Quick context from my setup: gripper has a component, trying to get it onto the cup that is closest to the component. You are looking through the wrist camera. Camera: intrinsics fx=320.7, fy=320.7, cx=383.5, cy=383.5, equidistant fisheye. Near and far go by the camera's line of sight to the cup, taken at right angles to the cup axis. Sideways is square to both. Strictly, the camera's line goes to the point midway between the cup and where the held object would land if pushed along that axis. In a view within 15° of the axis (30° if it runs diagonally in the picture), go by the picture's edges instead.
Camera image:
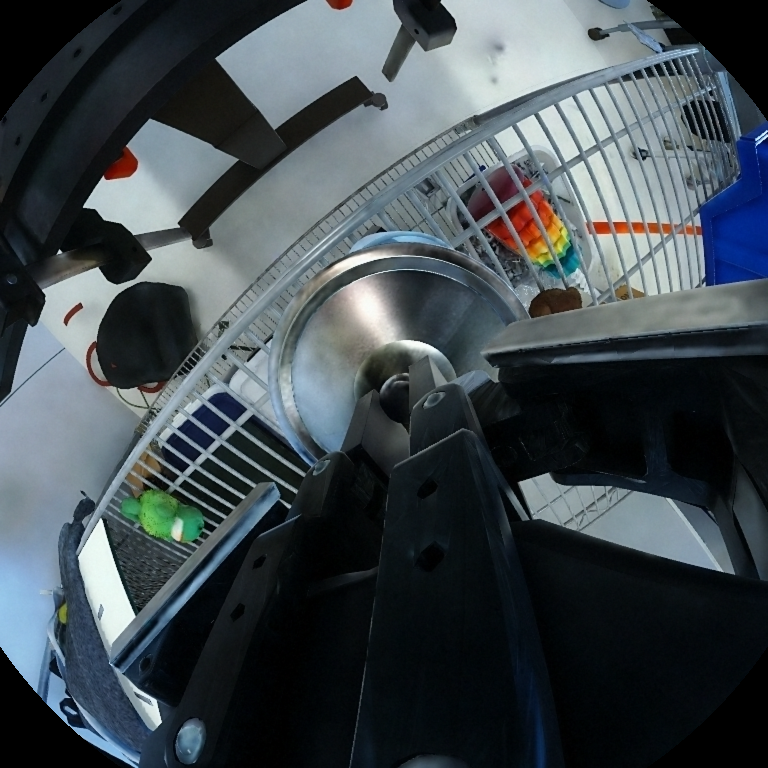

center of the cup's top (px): x=407, y=301
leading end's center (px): x=405, y=386
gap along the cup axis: 13.3 mm
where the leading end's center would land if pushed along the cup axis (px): x=398, y=368
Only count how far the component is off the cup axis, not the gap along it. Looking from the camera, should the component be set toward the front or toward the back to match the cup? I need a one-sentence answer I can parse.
It should be set toward the front.
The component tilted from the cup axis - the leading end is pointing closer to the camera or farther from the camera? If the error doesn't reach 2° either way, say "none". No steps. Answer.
farther
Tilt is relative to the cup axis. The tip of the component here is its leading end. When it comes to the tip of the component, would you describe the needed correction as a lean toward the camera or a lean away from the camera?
Toward
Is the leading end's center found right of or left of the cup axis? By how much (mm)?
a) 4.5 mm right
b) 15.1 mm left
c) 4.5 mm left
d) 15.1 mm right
b
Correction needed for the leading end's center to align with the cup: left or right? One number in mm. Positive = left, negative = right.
-15.1
